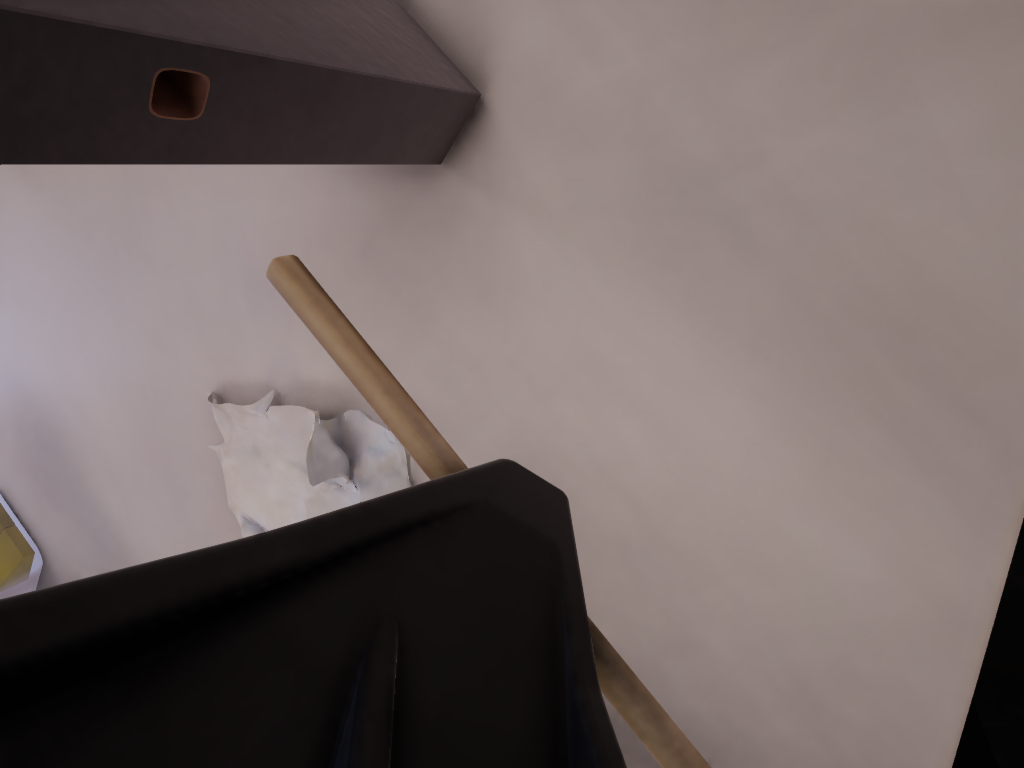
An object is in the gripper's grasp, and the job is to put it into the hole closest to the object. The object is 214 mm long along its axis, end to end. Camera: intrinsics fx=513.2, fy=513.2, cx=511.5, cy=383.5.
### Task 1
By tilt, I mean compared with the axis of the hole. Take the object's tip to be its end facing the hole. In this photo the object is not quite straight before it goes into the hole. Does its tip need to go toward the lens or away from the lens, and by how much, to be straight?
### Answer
Away from the lens, 2°
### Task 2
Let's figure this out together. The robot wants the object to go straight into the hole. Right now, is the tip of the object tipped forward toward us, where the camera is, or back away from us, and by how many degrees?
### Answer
Forward toward us, 2 degrees.
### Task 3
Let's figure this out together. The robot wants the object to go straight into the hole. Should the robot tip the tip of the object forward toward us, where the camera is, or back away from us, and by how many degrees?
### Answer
Back away from us, 2 degrees.
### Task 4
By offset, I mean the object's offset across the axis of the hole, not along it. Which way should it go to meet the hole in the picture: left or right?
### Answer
Right
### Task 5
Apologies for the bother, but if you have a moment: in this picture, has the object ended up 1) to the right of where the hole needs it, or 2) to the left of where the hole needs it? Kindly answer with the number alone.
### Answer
2
